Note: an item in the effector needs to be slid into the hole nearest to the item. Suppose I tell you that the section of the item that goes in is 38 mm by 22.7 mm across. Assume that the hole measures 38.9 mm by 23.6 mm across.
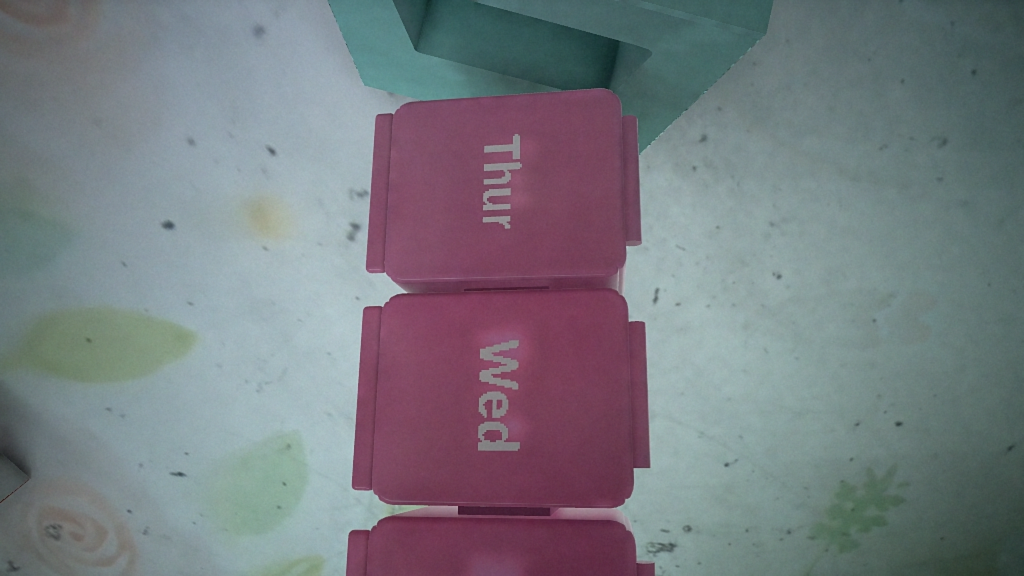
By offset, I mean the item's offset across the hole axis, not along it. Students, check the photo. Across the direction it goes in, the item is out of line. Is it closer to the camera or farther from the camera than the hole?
Farther

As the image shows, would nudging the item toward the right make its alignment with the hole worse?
Yes

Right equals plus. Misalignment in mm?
3.0 mm

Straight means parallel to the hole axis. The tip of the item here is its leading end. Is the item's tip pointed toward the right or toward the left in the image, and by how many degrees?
Toward the left, 12°

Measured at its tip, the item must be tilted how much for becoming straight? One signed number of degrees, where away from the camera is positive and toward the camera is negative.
-12°

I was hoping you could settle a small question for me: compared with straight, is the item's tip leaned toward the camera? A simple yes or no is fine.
No

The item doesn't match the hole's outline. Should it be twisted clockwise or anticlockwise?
clockwise

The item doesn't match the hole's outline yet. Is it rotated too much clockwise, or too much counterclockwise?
It's rotated too much counterclockwise.

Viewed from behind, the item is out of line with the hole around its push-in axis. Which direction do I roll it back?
Clockwise
